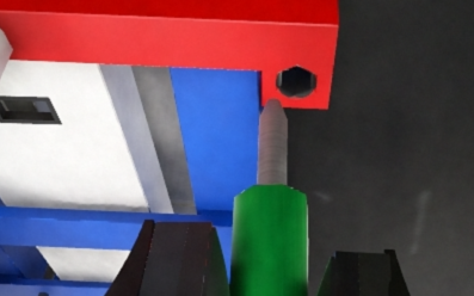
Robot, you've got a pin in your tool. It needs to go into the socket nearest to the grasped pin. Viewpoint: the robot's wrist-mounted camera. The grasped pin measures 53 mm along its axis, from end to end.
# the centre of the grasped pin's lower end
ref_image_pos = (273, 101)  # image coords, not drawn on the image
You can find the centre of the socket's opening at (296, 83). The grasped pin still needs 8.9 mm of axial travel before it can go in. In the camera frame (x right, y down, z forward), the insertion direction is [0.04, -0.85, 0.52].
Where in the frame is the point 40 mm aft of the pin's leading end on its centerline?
(269, 274)

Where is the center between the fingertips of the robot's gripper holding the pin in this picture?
(271, 264)

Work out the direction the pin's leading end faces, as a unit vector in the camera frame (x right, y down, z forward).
[0.01, -0.91, 0.41]

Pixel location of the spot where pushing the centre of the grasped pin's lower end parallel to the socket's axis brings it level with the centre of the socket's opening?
(275, 72)

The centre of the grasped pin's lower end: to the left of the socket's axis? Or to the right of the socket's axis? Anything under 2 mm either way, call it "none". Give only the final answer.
left

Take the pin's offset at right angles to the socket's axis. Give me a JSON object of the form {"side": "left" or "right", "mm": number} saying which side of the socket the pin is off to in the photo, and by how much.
{"side": "left", "mm": 4.8}

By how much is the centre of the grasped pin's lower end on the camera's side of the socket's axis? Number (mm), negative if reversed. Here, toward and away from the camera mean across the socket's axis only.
2.8

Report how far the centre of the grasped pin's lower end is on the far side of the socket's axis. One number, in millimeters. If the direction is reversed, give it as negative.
-2.8

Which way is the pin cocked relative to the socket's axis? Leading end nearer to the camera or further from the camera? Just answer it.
nearer

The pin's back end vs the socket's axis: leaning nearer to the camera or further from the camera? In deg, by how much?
further, 7 degrees

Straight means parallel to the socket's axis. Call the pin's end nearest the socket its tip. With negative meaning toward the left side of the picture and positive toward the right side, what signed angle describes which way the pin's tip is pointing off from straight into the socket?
-2°

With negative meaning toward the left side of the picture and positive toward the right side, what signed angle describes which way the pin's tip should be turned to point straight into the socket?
+2°
